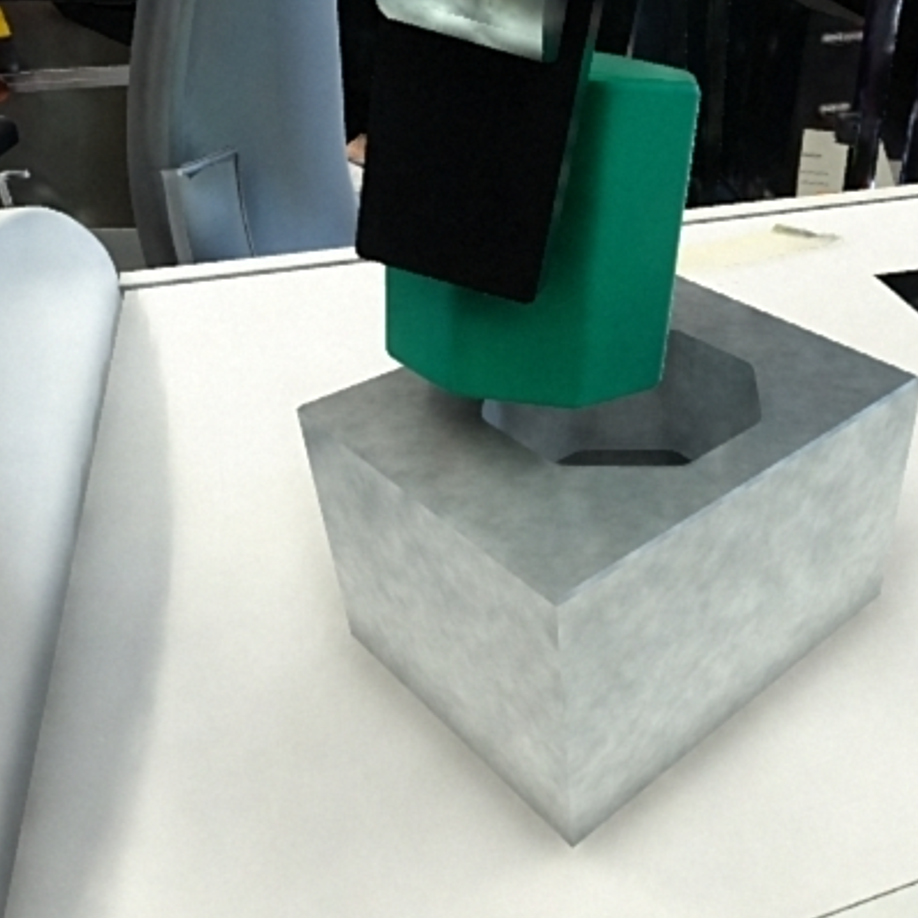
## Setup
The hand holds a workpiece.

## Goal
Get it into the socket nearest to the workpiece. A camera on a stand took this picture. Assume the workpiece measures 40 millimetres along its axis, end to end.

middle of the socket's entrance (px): (622, 389)
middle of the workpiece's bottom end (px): (528, 354)
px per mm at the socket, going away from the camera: 3.4
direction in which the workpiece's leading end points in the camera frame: [-0.13, 0.88, 0.47]
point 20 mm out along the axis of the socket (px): (621, 263)
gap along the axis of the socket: 5.3 mm
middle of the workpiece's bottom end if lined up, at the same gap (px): (622, 358)
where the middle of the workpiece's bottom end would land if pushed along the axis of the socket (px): (531, 386)
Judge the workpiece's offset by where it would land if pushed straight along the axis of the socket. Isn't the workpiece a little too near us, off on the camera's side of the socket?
No
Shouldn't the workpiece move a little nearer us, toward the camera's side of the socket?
Yes
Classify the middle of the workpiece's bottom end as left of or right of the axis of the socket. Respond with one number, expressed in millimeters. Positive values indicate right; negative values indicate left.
-13.6
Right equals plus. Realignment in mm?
13.6 mm
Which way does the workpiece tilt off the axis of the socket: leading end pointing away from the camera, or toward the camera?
toward
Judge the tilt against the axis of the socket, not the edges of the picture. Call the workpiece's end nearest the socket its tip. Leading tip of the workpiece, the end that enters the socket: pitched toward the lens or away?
Toward the lens
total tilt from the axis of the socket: 10°
